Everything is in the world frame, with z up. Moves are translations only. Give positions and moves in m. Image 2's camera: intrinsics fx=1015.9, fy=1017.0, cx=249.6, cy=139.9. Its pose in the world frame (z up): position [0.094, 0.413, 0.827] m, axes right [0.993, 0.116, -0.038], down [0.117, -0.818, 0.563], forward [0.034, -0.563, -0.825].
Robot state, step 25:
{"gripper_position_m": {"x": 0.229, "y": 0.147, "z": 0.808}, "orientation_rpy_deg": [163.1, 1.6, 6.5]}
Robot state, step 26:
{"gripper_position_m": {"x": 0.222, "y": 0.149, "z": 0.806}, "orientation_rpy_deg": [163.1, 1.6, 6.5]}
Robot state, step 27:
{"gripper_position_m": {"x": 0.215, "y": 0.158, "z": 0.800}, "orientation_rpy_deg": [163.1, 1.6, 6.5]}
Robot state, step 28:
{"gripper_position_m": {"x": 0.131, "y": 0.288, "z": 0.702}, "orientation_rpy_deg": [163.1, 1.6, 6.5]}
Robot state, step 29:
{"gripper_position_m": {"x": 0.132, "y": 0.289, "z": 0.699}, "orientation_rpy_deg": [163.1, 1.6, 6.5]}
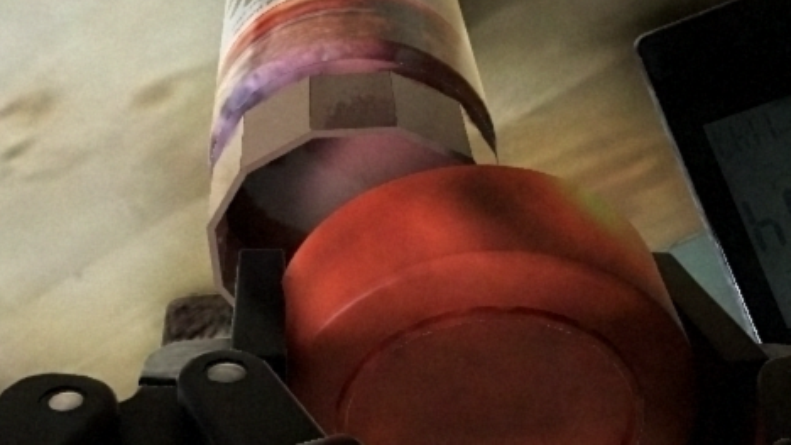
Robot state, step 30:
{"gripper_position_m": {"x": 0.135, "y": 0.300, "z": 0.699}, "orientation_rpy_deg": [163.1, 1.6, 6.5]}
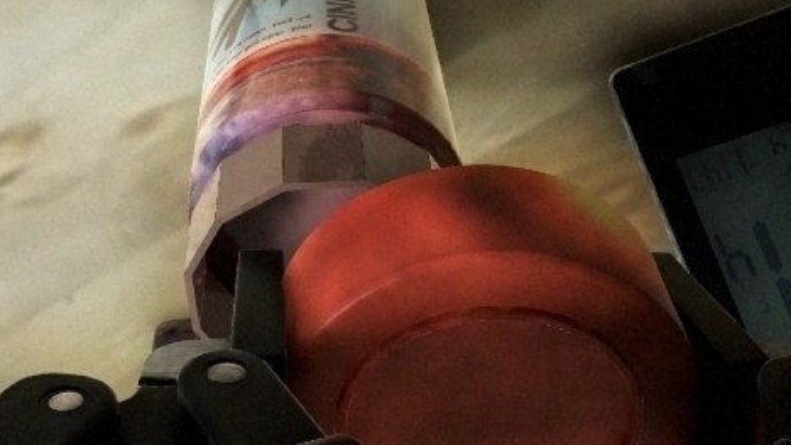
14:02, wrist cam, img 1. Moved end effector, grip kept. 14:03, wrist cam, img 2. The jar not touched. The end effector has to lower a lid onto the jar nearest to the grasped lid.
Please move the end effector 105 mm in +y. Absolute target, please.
{"x": 0.135, "y": 0.405, "z": 0.699}
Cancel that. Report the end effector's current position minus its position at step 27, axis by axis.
{"x": -0.080, "y": 0.142, "z": -0.101}
